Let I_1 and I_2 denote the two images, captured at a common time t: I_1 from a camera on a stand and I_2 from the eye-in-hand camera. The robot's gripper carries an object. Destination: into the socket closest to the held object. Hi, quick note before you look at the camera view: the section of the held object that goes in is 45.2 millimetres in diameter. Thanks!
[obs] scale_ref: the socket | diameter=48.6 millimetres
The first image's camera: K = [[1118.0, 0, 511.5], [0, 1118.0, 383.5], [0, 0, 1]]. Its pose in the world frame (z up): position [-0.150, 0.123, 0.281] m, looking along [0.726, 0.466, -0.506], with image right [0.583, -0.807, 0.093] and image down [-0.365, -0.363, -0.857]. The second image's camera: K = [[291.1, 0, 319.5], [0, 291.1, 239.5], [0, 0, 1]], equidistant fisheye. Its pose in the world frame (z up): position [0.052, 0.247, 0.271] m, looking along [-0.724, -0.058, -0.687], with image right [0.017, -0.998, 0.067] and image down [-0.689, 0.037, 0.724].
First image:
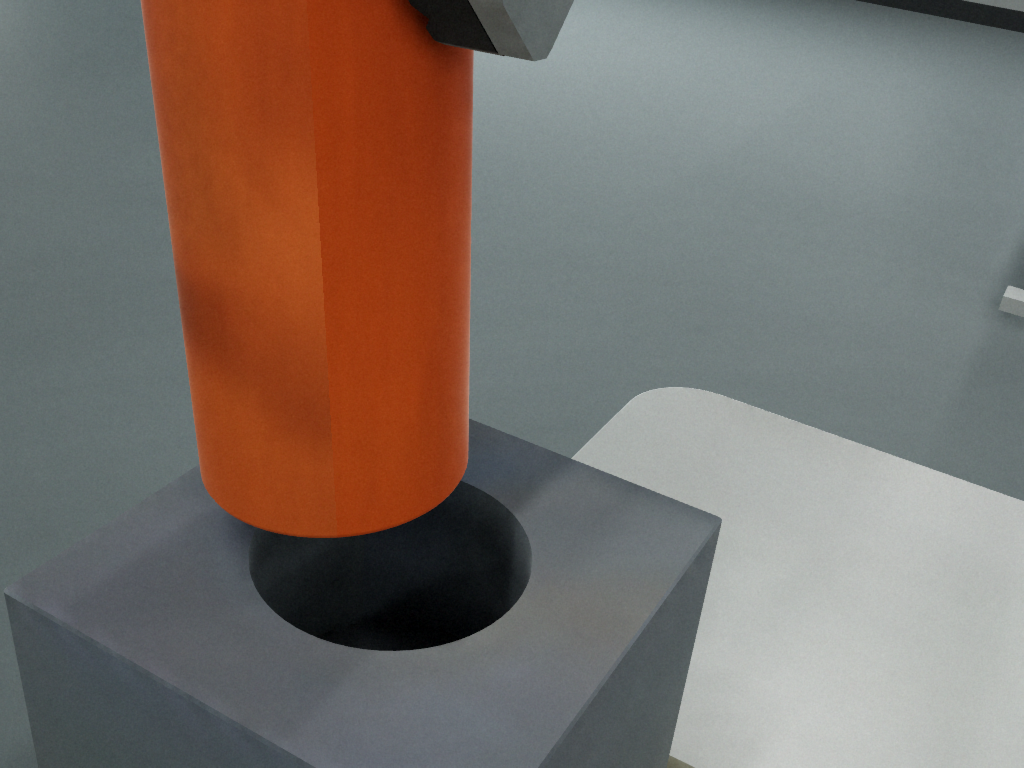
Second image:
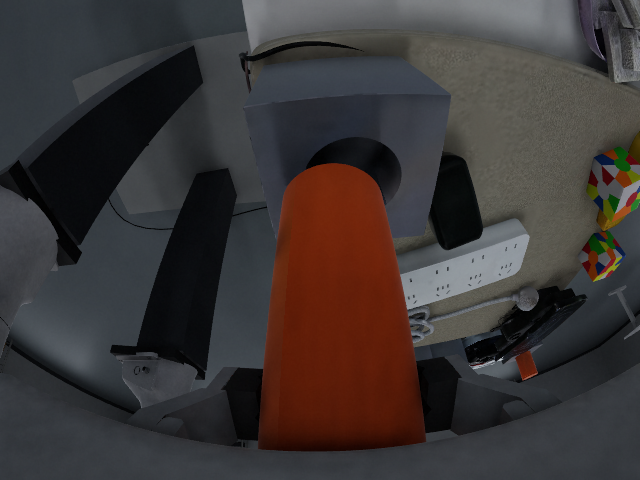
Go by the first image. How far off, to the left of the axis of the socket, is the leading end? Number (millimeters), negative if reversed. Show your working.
Leading end at [336, 459], socket at [392, 551]
Gap along the axis ≈ 15.0 mm
Pushed straight in, it lands at [335, 528]
Its miss has a component of 57.6 px to the left
Scale that way ≈ 5.69 px/mm
Offset = 57.6 / 5.69 = 10.1 mm
So: 10.1
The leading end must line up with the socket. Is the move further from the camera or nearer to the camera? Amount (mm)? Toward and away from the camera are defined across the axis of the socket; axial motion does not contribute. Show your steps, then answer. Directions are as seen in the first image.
The first image: leading end at [336, 459], socket at [392, 551]
The second image: leading end at [332, 204], socket at [353, 181]
Let g be the gap along the axis, d the offset away from the first image's camera, and s the offset to the right in the first image
s ≈ -10.1 mm
In the first image it looks 15.2 mm out along the axis: 0.77 g + 0.63 d + 0.02 s = 15.2
In the second image it looks 7.8 mm out along the axis: 0.59 g - 0.74 d - 0.32 s = 7.8
Solving: g = 15.2 mm, d = 5.9 mm
So: Nearer, 5.9 mm
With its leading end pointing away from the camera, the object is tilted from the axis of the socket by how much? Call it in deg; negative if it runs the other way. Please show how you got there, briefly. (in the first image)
Leading end at [336, 459]
50 mm back along its center line: [321, 180]
If it were straight, that would be at [341, 184]
The difference has a component of 3.3 px further from the camera
At about 2.42 px/mm, that's 3.3 / 2.42 = 1.4 mm
Its back end leans asin(1.4 / 50) = 2° that way, so its leading end points nearer to the camera
So: -2
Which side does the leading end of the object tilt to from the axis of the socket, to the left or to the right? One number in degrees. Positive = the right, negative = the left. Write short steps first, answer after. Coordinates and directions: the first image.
Leading end at [336, 459]
50 mm back along its center line: [321, 180]
If it were straight, that would be at [341, 184]
The difference has a component of 20.5 px to the left
At about 6.76 px/mm, that's 20.5 / 6.76 = 3.0 mm
Its back end leans asin(3.0 / 50) = 3° that way, so its leading end points to the right
So: 3
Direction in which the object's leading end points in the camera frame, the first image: [-0.03, 0.87, 0.49]
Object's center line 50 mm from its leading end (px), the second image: [337, 301]
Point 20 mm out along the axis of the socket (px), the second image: [360, 207]
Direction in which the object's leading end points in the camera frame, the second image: [0.00, -0.74, 0.68]
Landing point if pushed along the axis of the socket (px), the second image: [329, 185]
